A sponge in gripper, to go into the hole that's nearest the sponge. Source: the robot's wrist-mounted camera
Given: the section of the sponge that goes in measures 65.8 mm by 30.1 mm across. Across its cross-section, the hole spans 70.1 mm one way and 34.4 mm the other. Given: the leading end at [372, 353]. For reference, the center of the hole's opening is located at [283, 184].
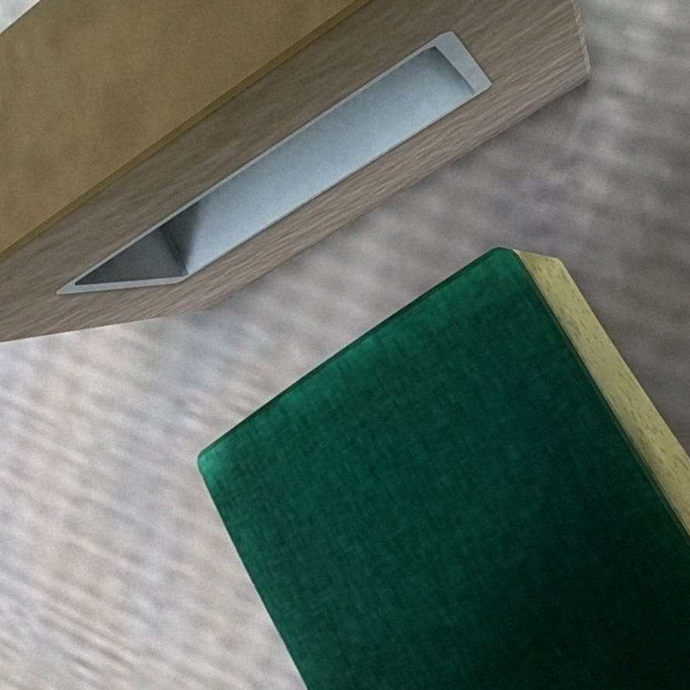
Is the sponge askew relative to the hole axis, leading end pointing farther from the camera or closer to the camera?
farther
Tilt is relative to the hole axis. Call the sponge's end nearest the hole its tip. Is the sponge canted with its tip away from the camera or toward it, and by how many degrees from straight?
Tip away from the camera, 11°
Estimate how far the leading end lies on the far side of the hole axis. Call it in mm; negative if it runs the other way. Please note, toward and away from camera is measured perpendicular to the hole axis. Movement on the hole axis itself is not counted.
2
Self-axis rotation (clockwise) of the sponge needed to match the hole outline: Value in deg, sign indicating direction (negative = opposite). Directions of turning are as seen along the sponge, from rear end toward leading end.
7
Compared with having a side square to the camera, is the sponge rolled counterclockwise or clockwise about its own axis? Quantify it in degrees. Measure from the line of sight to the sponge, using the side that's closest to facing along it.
counterclockwise, 27°
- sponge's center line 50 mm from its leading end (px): [525, 632]
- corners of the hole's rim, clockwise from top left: [69, 285], [433, 44], [478, 91], [184, 277]
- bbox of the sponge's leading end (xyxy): [189, 236, 554, 455]
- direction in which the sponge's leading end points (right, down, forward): [-0.47, -0.84, 0.26]
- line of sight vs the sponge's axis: 78°
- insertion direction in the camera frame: [-0.47, -0.88, 0.08]
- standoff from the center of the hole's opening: 33 mm
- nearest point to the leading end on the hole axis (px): [371, 353]
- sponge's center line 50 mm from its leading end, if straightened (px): [512, 621]
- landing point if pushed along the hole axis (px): [285, 186]
